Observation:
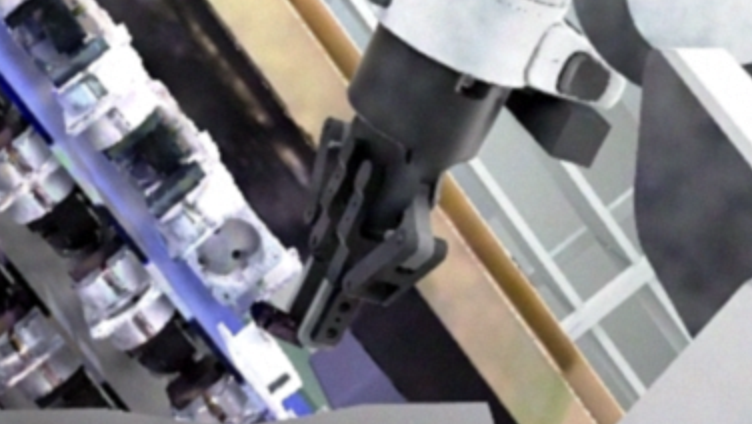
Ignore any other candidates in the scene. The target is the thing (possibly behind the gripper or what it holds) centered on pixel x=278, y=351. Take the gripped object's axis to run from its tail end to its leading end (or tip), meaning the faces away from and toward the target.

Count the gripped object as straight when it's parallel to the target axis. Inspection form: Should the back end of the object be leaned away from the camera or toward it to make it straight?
The back end should be leaned 14.2° away from the camera.
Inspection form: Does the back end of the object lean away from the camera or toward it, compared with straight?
The back end leans 14.2° toward the camera.
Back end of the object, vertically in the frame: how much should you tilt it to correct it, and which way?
12.8°, down
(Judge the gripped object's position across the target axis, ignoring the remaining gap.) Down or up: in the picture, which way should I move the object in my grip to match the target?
down
